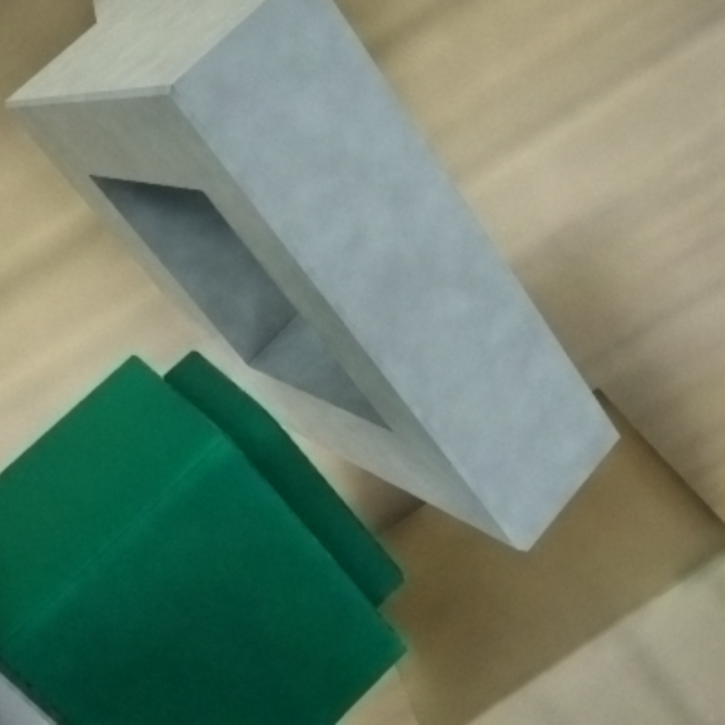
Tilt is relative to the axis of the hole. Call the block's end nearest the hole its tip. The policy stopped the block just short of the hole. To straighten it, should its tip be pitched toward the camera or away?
Its tip should be pitched away from the camera.

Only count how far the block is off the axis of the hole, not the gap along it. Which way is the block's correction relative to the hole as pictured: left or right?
Left

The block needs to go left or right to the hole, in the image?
Left

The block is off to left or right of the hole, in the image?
Right

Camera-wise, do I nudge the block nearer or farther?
farther

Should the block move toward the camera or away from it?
away

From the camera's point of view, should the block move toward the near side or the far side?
Toward the far side.

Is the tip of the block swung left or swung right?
It's swung right.

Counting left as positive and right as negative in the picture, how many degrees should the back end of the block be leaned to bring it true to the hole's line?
-4°
